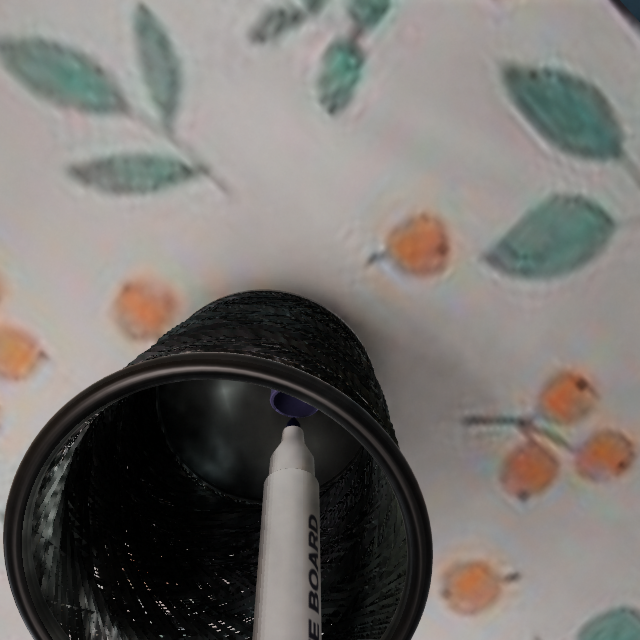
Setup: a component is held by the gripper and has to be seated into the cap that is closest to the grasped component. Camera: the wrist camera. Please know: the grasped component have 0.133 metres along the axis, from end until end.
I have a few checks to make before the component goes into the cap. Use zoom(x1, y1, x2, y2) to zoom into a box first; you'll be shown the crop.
zoom(250, 350, 410, 510)
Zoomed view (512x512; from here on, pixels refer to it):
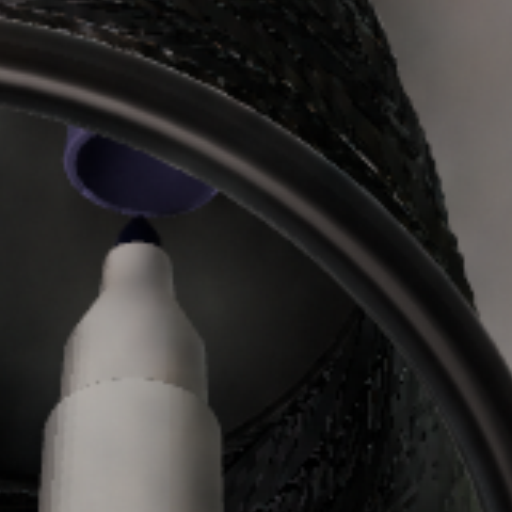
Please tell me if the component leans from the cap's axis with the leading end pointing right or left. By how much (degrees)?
Left, 4.3°
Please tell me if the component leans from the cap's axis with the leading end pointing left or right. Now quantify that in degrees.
Left, 4.3°
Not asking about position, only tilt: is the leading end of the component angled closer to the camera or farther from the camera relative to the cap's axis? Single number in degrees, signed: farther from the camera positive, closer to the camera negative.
+9.1
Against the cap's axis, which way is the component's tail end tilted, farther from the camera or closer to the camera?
Closer
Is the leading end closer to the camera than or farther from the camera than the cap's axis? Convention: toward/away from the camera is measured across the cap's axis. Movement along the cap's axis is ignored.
Farther
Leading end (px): (138,220)
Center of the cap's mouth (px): (143,169)
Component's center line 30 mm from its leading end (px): (131,472)
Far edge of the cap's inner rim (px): (137,211)
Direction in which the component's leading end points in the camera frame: [-0.01, -0.59, 0.81]
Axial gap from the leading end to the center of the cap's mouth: 4 mm
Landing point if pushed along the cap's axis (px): (142,191)
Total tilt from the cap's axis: 10.1°
